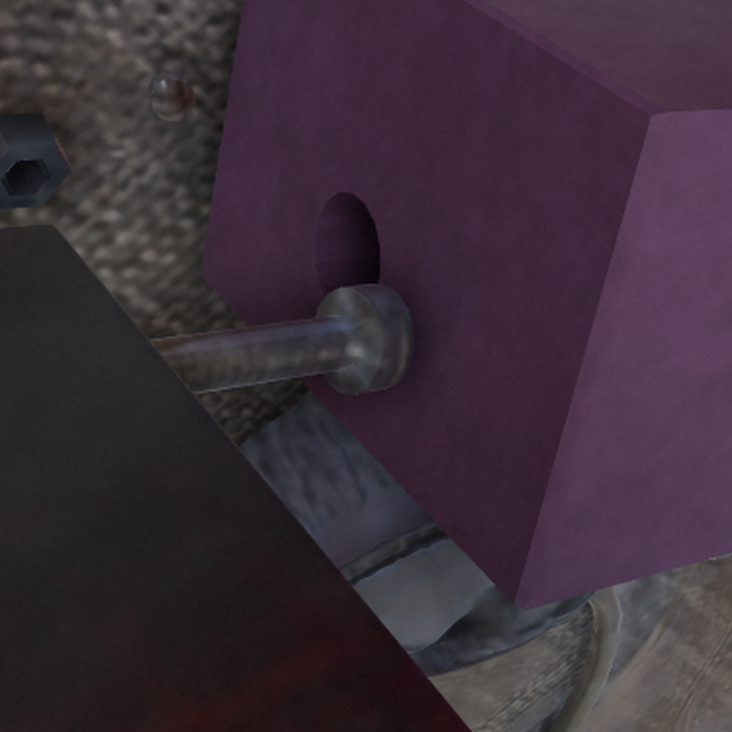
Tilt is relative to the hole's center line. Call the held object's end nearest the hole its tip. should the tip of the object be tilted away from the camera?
no

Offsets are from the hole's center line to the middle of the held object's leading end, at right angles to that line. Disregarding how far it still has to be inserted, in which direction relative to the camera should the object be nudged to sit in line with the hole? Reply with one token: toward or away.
away

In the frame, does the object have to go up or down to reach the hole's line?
It has to go up in the frame.

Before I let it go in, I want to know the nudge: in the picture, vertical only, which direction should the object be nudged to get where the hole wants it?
Up
